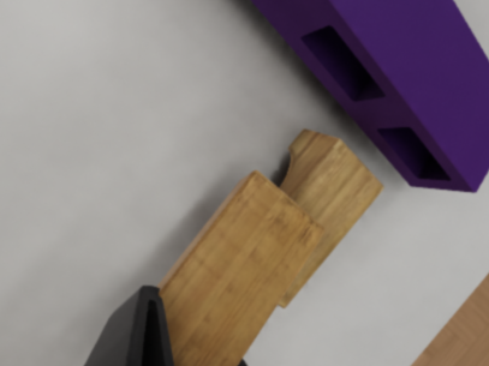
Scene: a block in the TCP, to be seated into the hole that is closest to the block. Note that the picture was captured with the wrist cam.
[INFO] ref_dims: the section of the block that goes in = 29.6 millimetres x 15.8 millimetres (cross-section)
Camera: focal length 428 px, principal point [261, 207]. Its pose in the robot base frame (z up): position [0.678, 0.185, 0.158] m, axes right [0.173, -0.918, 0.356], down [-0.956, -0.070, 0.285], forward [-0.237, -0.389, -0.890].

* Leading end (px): [283, 203]
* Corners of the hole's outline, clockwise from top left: [299, 37], [330, 24], [387, 97], [353, 101]
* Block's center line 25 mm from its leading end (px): [238, 265]
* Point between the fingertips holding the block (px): [184, 331]
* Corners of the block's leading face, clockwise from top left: [240, 178], [256, 167], [328, 229], [306, 233]
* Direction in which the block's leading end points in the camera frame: [0.56, -0.76, 0.32]
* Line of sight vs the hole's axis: 58°
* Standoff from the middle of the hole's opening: 47 mm
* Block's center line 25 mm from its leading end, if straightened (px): [238, 268]
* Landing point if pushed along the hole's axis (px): [359, 92]
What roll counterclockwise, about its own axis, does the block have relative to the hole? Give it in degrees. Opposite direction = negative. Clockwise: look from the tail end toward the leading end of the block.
16
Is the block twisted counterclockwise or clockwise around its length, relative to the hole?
Counterclockwise
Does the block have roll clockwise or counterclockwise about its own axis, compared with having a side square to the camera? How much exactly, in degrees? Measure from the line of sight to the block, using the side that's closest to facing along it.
13° clockwise
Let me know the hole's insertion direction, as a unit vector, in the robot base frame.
[0.82, -0.53, -0.21]
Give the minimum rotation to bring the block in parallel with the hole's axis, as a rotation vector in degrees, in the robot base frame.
[-2, -5, 5]
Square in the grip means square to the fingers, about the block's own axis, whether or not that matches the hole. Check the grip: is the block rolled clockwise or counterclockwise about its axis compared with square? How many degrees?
16° counterclockwise
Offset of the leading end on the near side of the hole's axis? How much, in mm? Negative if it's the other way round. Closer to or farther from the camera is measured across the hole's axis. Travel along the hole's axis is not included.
-7
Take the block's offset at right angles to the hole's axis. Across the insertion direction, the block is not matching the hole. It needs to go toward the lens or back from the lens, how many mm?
Toward the lens, 7 mm.
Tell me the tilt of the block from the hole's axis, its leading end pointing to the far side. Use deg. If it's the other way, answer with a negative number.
7
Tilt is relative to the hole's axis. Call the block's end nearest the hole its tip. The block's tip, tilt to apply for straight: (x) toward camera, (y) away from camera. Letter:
x
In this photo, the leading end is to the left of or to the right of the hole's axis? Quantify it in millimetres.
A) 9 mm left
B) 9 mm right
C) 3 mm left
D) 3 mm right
B
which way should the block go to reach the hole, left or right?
left
